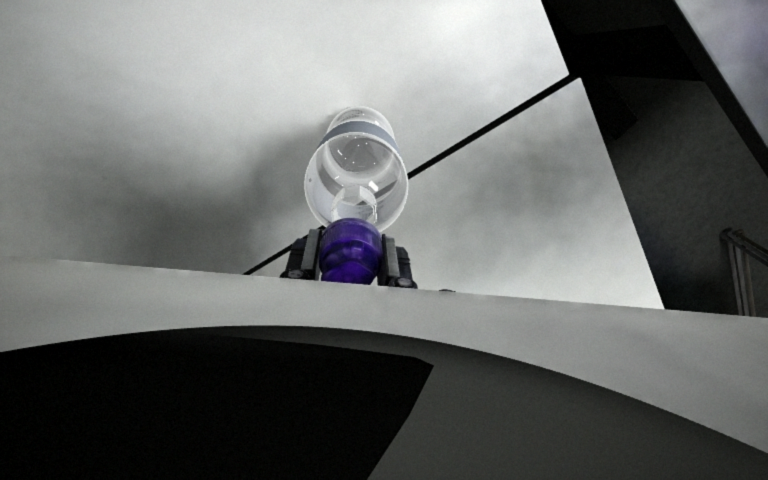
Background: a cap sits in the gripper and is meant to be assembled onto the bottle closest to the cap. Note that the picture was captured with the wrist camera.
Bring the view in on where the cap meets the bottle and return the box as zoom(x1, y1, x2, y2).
zoom(300, 190, 430, 320)
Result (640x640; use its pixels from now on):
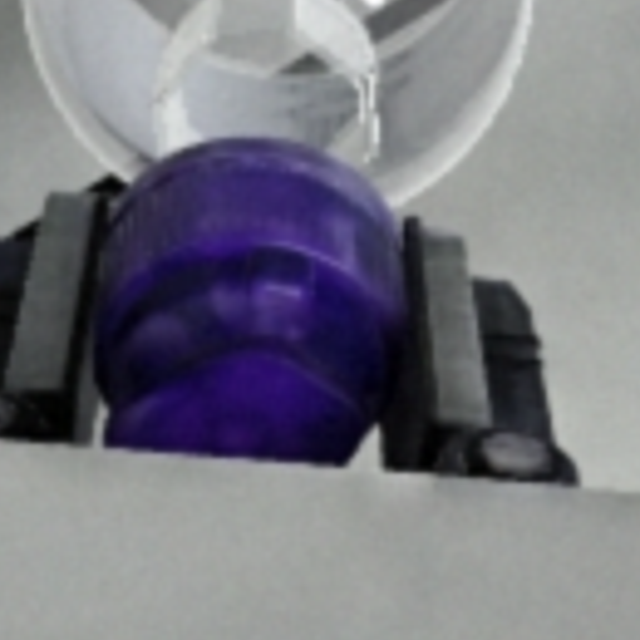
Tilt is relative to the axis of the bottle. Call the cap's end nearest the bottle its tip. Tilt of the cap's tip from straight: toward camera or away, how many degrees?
Toward, 12°
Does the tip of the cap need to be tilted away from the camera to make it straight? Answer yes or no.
yes
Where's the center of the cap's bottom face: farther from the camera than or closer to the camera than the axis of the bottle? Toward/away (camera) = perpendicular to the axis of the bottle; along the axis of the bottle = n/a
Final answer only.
farther
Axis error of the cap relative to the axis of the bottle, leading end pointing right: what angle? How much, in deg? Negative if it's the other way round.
-1
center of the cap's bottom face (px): (253, 263)
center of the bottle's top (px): (263, 134)
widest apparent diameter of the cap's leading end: 306 px
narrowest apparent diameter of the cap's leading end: 247 px
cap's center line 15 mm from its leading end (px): (247, 356)
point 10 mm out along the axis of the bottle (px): (260, 168)
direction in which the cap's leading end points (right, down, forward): [-0.03, -0.60, 0.80]
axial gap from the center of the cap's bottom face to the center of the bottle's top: 25.2 mm
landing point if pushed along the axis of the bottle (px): (261, 169)
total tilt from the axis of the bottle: 12 degrees
